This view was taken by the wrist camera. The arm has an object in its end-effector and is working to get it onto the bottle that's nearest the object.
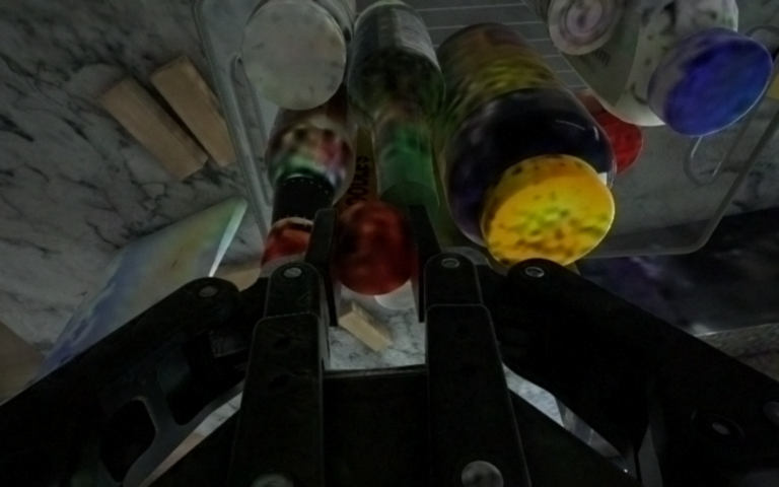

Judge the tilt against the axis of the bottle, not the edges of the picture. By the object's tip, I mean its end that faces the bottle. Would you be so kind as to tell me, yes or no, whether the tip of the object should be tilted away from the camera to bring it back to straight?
No
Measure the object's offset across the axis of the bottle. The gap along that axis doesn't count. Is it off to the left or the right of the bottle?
left
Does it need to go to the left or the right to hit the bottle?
right
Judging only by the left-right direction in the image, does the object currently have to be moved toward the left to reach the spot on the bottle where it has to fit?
No
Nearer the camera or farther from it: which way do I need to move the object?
Nearer the camera.
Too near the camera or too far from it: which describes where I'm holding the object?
Too far from it.
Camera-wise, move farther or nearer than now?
Nearer
